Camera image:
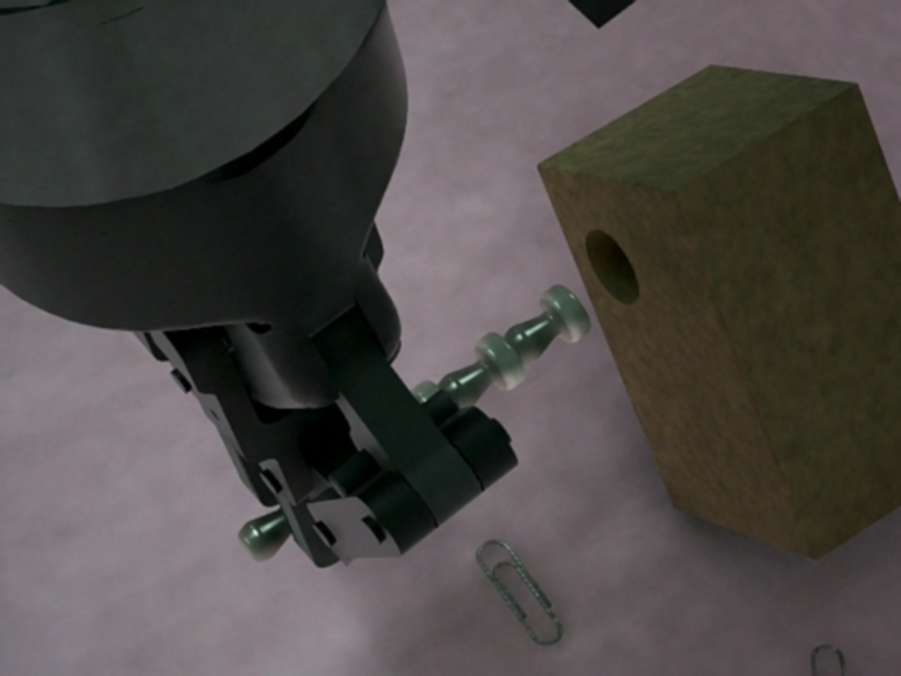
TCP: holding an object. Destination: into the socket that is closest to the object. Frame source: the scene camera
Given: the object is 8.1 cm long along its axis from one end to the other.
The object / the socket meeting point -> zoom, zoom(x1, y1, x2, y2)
zoom(400, 170, 710, 480)
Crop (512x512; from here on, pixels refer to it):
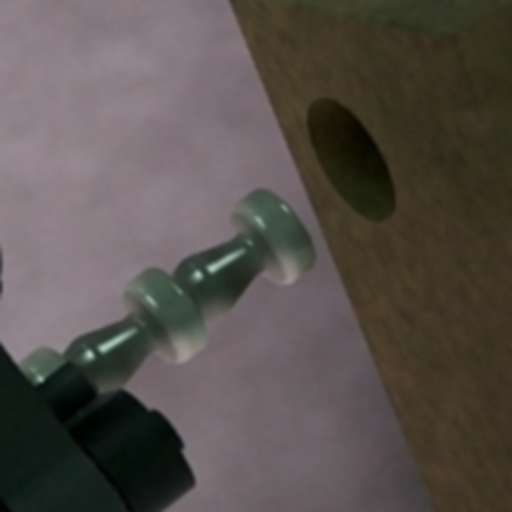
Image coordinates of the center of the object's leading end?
[289, 224]
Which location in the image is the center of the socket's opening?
[351, 160]
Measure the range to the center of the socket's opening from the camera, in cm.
61.6 cm
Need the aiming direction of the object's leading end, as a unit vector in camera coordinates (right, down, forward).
[0.78, -0.57, 0.24]
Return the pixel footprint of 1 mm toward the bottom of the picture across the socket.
8.3
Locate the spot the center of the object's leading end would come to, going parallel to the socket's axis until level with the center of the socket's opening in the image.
[380, 169]
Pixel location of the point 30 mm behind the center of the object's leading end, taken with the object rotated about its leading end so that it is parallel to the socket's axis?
[85, 345]
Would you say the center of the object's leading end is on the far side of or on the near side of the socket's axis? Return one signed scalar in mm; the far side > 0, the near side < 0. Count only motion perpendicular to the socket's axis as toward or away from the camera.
-6.1
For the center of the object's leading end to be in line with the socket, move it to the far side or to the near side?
Far side
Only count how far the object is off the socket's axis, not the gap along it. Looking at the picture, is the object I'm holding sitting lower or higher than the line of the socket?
lower
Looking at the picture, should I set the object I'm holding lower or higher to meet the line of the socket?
higher
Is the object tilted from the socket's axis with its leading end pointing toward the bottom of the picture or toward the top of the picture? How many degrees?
Up, 6°
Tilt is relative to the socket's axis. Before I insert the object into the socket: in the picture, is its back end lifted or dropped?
Dropped
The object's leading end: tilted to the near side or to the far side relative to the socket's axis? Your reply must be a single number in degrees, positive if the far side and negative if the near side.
-6
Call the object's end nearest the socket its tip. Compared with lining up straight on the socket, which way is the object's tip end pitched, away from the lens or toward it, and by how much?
Toward the lens, 6°
